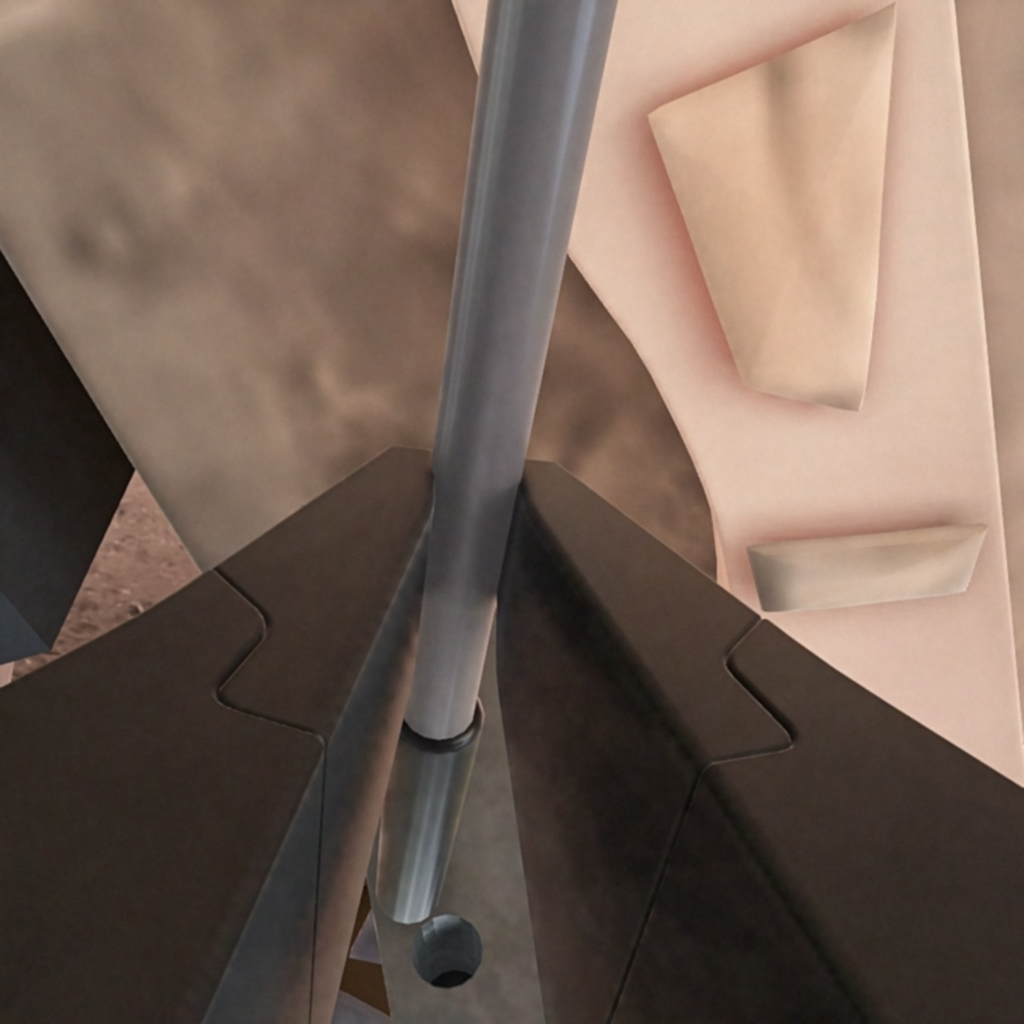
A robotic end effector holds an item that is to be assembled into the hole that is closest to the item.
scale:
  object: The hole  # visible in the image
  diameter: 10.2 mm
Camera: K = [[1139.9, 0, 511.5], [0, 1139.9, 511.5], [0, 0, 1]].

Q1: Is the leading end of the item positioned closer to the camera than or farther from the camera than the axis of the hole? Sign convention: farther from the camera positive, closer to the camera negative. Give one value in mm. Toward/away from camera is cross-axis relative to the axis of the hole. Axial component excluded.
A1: 1.6
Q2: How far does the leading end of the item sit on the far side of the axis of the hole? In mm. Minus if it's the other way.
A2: 1.6
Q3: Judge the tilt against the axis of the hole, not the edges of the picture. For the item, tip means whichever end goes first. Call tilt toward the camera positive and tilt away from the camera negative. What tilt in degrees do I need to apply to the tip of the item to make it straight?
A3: -4°
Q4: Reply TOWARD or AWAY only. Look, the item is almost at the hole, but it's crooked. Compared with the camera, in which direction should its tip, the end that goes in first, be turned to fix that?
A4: AWAY
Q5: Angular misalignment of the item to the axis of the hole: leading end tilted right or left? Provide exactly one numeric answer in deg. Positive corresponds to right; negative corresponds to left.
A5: -9
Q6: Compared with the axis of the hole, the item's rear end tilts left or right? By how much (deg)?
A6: Right, 9 deg
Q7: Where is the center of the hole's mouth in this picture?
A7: (446, 950)
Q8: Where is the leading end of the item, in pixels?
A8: (407, 897)
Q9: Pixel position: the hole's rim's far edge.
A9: (440, 915)
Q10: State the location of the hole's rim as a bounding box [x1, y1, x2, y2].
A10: [410, 914, 483, 988]
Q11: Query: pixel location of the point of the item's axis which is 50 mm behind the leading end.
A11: (444, 671)
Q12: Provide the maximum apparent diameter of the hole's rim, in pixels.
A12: 74 px
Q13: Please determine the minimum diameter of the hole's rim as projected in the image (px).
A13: 70 px
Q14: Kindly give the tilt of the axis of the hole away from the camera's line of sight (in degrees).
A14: 17 deg
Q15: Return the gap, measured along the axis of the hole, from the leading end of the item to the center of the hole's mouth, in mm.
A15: 20.1 mm
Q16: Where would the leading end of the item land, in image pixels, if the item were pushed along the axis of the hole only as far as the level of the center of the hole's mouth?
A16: (417, 946)
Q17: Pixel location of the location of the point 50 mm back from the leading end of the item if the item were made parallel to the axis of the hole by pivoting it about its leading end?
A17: (369, 715)
